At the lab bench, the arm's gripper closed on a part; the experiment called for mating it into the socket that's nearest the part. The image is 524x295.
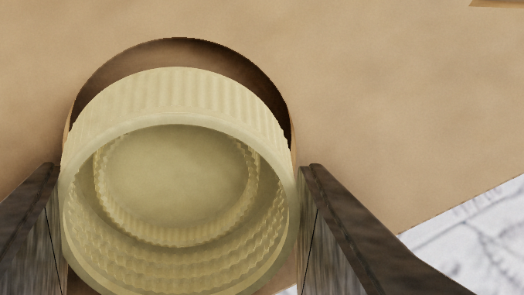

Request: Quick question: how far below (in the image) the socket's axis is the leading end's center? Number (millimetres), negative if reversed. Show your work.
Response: Leading end at (176, 160), socket at (179, 153)
Gap along the axis ≈ 4.5 mm
Pushed straight in, it lands at (176, 152)
Its miss has a component of 1.6 px toward the top of the picture
Scale that way ≈ 7.11 px/mm
Offset = 1.6 / 7.11 = 0.2 mm
So: -0.2

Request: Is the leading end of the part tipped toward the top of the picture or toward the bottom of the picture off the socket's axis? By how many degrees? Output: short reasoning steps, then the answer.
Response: Leading end at (176, 160)
10 mm back along its center line: (176, 204)
If it were straight, that would be at (175, 181)
The difference has a component of 23.8 px toward the bottom of the picture
At about 7.73 px/mm, that's 23.8 / 7.73 = 3.1 mm
Its back end leans asin(3.1 / 10) = 18° that way, so its leading end points toward the top of the picture
So: 18° up
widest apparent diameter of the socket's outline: 234 px
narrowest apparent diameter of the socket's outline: 225 px
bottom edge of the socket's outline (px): (179, 264)
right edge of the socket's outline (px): (296, 153)
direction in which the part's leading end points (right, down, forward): [0.00, -0.53, 0.85]
